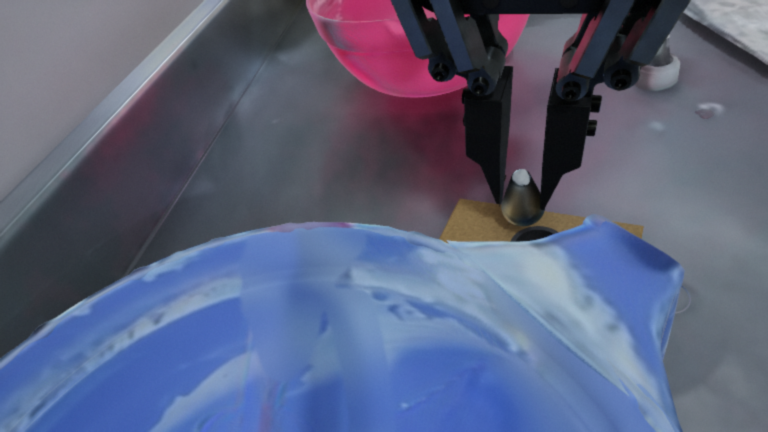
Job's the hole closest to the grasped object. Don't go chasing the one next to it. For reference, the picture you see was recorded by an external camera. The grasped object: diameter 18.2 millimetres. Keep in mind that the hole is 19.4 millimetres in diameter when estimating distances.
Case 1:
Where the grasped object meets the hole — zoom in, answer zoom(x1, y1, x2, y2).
zoom(450, 100, 640, 290)
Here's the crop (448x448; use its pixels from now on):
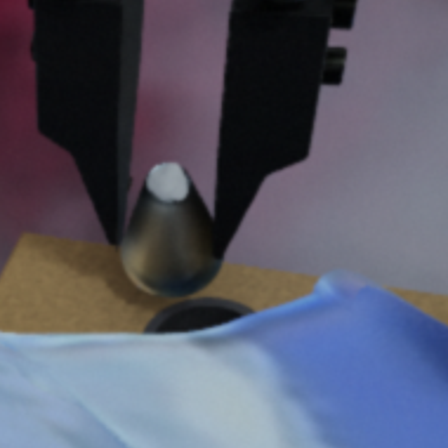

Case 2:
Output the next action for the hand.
Swing the grasped object's back end 22 deg away from the camera, pivoting on its lower end. Shift the grasped object 5 mm right and 12 mm toward the camera. Then slide it straight in.
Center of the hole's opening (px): (206, 345)
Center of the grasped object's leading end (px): (172, 251)
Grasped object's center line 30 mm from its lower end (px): (167, 179)
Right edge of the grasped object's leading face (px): (224, 248)
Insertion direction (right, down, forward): [0.25, 0.69, 0.68]

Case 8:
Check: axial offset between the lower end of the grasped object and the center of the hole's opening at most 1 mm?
No
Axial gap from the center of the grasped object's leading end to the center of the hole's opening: 12 mm
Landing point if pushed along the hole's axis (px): (175, 297)
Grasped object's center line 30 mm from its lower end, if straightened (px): (162, 124)
